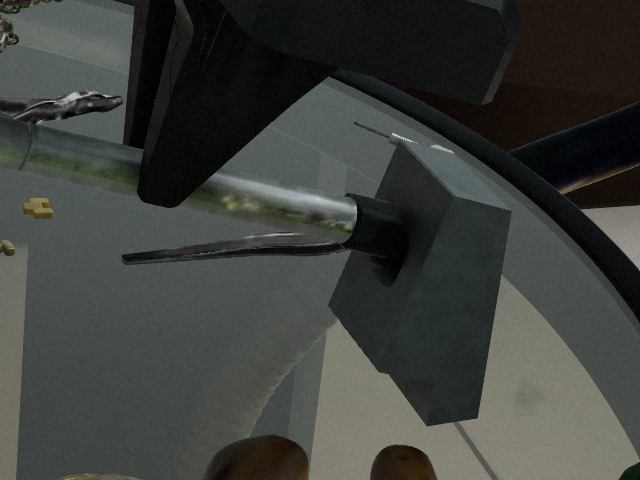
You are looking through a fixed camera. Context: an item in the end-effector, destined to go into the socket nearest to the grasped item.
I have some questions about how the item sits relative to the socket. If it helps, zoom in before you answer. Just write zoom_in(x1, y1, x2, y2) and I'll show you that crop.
zoom_in(270, 70, 540, 340)
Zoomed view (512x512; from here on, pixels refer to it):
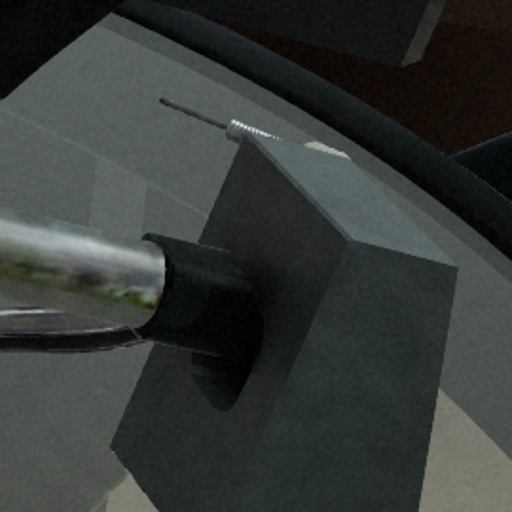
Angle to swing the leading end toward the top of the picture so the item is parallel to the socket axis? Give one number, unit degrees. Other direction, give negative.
-1
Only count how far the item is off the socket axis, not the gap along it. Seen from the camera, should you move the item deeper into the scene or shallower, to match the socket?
Deeper
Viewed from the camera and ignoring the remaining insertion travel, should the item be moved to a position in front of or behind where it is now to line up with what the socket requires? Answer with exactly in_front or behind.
behind
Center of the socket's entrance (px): (227, 347)
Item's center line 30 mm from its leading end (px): (49, 263)
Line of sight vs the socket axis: 60°
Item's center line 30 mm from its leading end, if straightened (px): (51, 260)
